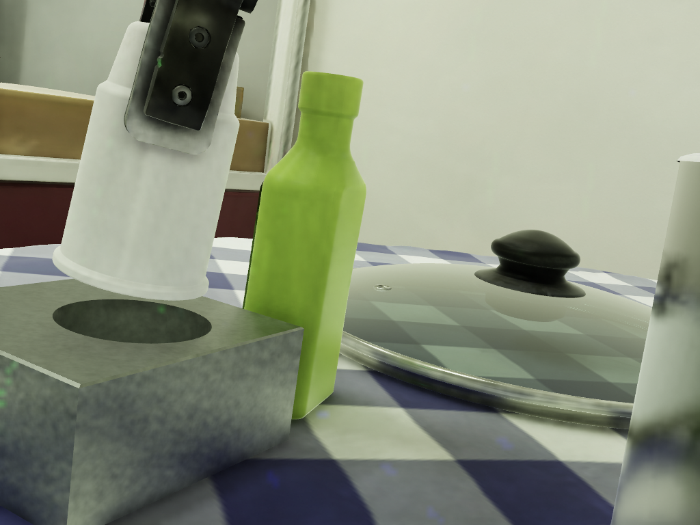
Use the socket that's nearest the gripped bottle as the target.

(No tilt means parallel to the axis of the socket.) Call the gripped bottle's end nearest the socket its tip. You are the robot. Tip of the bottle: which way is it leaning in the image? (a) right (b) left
b
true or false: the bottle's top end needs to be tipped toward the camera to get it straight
false
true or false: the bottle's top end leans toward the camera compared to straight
true
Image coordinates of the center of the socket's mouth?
[134, 319]
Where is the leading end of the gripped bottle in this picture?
[131, 274]
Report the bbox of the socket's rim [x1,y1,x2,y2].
[52, 299, 211, 343]
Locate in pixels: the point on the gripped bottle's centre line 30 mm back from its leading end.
[154, 174]
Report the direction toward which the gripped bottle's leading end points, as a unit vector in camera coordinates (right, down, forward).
[-0.27, 0.95, 0.19]
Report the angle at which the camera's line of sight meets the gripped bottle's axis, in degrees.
75 degrees
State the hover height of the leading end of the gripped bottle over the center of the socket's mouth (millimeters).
13.4 mm
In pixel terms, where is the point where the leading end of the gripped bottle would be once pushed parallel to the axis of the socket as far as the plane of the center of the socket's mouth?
[127, 318]
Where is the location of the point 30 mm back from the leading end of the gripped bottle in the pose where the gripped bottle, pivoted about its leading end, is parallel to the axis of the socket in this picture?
[142, 171]
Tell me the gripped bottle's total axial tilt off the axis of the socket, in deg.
7 degrees
